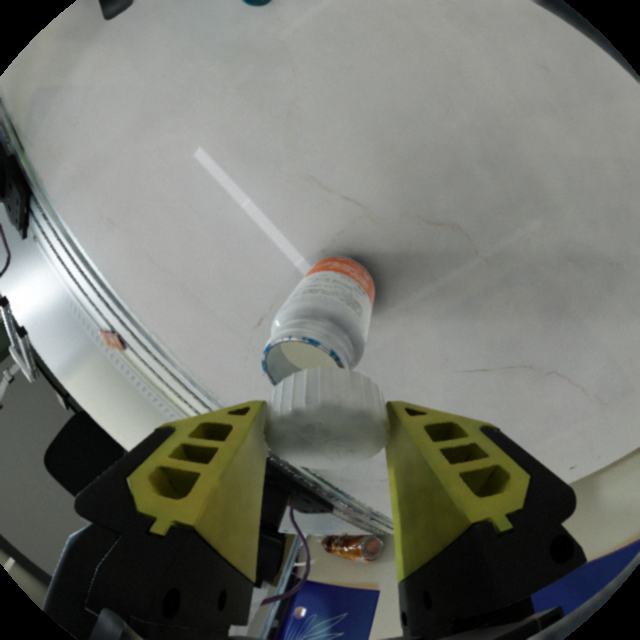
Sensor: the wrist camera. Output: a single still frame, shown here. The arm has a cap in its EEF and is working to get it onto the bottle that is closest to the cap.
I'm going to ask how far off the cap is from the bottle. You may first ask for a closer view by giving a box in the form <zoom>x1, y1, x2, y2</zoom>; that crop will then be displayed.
<zoom>230, 300, 450, 520</zoom>
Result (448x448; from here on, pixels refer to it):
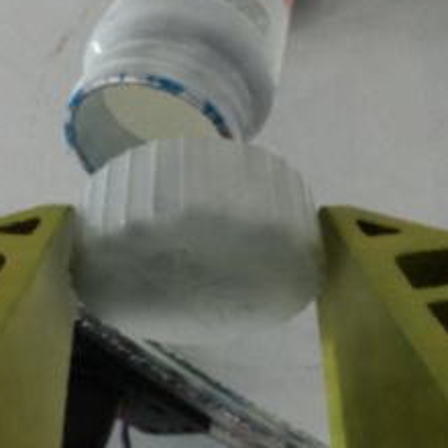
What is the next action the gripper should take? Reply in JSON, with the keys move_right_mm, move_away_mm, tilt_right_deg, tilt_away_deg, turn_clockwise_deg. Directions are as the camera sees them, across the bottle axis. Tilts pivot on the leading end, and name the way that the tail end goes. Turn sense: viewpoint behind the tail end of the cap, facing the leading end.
{"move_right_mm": -12.9, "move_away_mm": 0.3, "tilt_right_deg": -14, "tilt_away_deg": 4, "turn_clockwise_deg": 0}
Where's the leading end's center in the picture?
(196, 220)
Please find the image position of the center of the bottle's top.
(147, 150)
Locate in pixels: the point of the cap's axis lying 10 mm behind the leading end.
(197, 266)
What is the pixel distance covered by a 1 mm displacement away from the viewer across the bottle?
3.5
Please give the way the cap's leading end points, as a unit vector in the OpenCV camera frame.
[0.00, -0.55, 0.84]
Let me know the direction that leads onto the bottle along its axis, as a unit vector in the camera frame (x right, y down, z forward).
[0.25, -0.53, 0.81]
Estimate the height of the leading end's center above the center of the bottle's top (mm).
12
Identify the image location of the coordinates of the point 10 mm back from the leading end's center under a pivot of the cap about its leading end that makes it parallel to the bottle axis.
(182, 264)
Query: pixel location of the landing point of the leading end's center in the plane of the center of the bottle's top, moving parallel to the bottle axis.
(211, 172)
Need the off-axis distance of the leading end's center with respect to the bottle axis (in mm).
13
